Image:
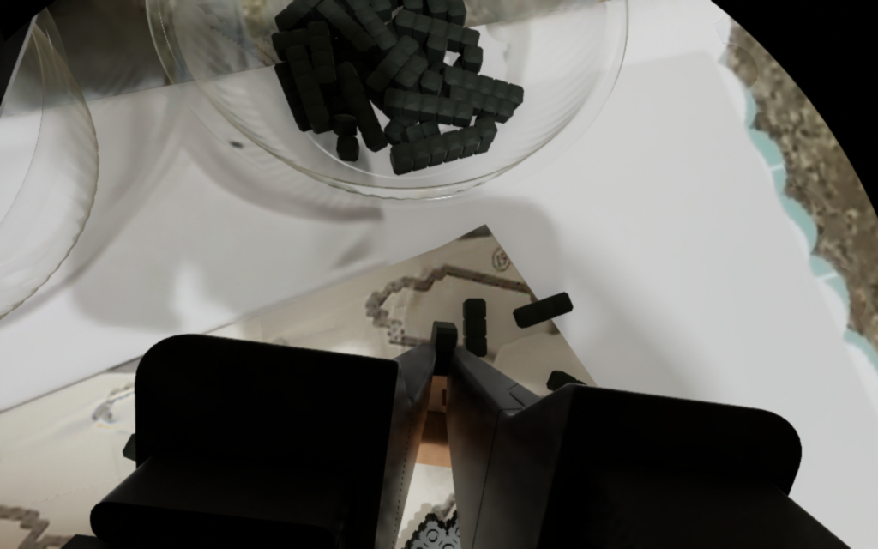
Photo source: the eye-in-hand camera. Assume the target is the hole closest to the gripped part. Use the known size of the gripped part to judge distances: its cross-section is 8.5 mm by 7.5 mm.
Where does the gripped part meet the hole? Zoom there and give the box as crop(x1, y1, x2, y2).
crop(370, 280, 510, 420)
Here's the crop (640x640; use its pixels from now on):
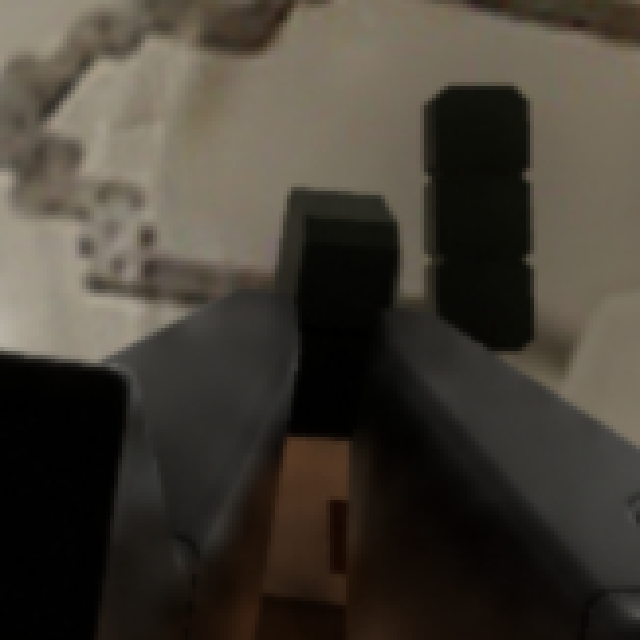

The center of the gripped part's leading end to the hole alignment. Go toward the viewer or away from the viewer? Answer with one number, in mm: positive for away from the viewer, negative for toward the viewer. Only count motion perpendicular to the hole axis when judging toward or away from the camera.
-1.6

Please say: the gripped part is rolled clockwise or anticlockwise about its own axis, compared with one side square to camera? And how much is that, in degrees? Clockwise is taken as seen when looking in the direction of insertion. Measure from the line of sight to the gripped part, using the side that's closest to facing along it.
13° anticlockwise

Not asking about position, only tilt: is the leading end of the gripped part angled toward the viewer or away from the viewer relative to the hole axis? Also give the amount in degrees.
0°

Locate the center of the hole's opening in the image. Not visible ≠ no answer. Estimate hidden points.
[393, 542]

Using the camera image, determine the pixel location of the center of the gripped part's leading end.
[316, 418]

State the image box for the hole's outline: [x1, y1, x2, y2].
[328, 499, 461, 587]

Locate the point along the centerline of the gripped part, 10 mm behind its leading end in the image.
[337, 285]

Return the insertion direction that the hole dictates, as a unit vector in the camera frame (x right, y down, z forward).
[-0.15, 0.97, 0.17]

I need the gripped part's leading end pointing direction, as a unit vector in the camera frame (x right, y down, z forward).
[-0.15, 0.97, 0.18]

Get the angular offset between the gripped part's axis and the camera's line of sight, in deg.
65

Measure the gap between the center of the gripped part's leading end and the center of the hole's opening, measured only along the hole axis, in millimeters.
7.2

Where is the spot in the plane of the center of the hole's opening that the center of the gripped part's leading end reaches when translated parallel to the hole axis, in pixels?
[300, 512]

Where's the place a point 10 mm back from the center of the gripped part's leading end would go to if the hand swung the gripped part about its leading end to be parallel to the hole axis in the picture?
[338, 285]
